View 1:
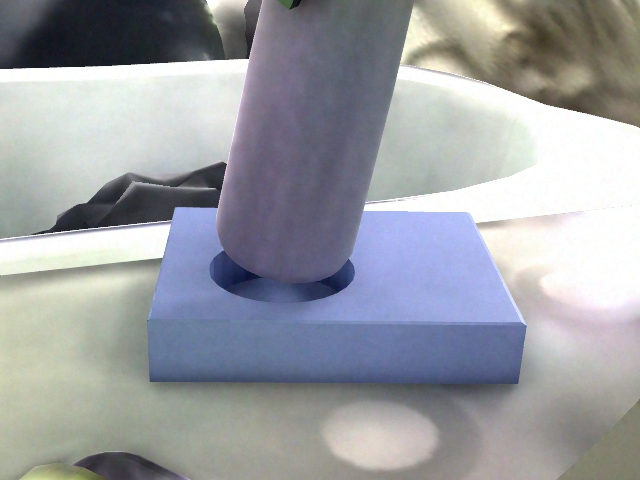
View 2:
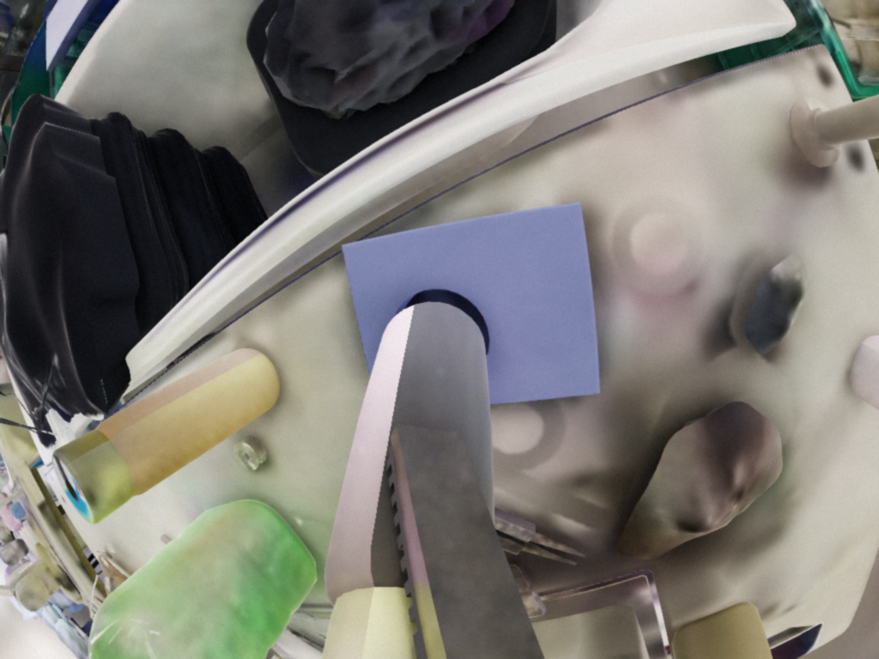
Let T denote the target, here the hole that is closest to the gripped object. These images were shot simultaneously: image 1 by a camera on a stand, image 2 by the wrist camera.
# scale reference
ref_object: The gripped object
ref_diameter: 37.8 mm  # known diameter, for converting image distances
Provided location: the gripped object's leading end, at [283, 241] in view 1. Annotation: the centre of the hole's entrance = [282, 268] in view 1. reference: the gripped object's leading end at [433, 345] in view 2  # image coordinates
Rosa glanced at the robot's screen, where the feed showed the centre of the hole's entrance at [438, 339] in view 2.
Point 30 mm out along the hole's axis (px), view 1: [284, 165]
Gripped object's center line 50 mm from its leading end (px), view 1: [320, 78]
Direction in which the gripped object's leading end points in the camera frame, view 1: [-0.20, 0.78, 0.59]
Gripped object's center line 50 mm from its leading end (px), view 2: [424, 434]
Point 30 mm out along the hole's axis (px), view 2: [416, 364]
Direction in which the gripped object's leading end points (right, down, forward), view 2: [0.04, -0.43, 0.90]
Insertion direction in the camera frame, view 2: [0.23, -0.24, 0.94]
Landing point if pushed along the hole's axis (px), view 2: [438, 339]
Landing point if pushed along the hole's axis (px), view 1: [282, 268]
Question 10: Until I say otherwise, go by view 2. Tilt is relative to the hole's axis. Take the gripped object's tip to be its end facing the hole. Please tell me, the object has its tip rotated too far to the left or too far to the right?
Too far to the left.
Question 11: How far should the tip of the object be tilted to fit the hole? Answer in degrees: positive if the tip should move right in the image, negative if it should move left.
+11°
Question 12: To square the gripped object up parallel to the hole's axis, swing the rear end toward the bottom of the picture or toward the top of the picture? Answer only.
Up
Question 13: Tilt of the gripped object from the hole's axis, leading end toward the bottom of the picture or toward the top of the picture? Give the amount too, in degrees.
Up, 11 deg
